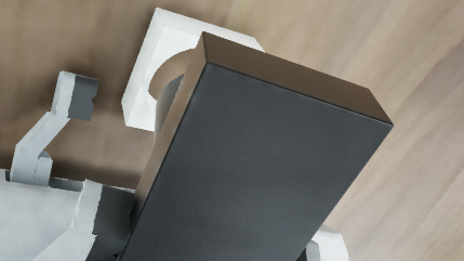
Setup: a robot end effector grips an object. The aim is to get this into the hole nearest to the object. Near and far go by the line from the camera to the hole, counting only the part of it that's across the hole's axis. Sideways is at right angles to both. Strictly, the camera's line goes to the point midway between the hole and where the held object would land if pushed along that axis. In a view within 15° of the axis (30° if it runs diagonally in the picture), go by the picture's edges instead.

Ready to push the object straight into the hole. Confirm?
Not yet. Tilt the object's tail end 9° right and 6° to the far side, pivoting on its leading end. Shift the object 5.5 mm to the far side. Then push it straight in.
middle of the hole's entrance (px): (196, 92)
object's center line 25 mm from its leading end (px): (206, 150)
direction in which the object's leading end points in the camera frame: [-0.01, -0.55, 0.83]
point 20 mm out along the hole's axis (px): (207, 118)
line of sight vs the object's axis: 32°
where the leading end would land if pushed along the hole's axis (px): (190, 82)
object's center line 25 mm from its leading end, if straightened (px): (220, 152)
